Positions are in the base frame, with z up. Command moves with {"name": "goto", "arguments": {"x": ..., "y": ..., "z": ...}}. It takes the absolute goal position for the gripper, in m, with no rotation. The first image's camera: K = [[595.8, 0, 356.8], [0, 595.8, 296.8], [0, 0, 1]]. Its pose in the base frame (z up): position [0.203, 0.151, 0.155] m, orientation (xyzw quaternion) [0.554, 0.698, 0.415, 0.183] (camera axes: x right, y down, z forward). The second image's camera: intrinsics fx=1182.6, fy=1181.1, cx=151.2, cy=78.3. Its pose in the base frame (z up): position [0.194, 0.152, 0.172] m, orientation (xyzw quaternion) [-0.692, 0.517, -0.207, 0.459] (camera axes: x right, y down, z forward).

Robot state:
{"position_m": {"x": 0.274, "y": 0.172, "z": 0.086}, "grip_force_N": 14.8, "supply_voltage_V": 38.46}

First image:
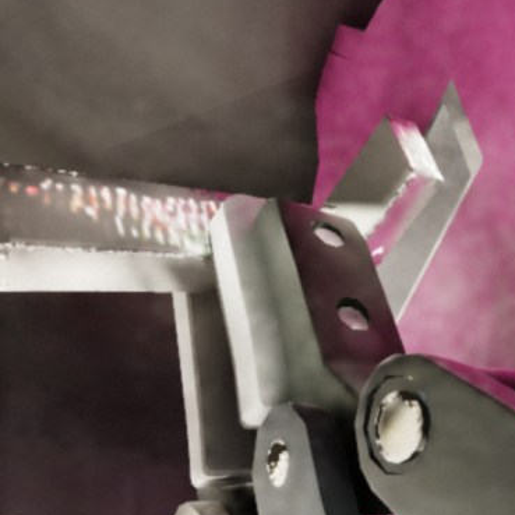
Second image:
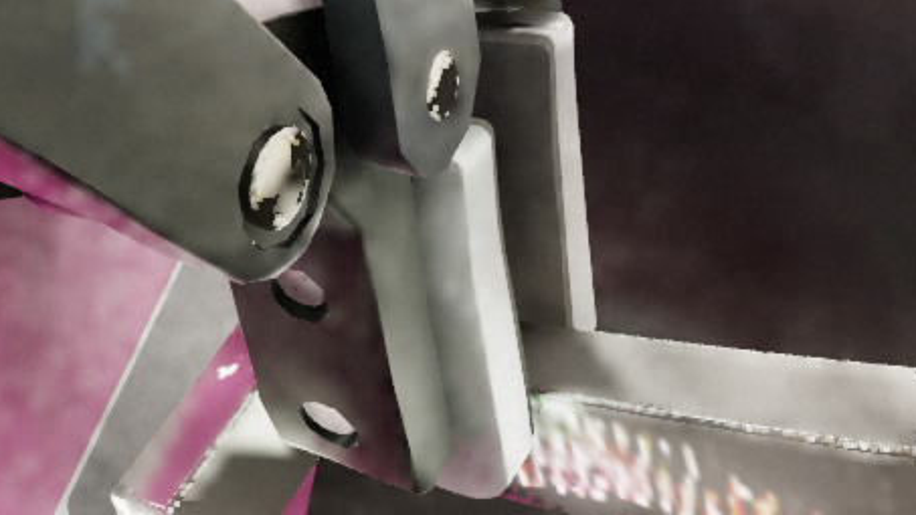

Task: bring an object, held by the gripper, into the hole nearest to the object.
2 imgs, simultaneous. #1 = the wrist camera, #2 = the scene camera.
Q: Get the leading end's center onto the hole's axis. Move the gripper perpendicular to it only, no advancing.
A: {"name": "goto", "arguments": {"x": 0.274, "y": 0.172, "z": 0.086}}
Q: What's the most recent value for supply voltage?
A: 38.46 V
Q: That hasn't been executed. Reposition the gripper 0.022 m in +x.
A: {"name": "goto", "arguments": {"x": 0.296, "y": 0.172, "z": 0.086}}
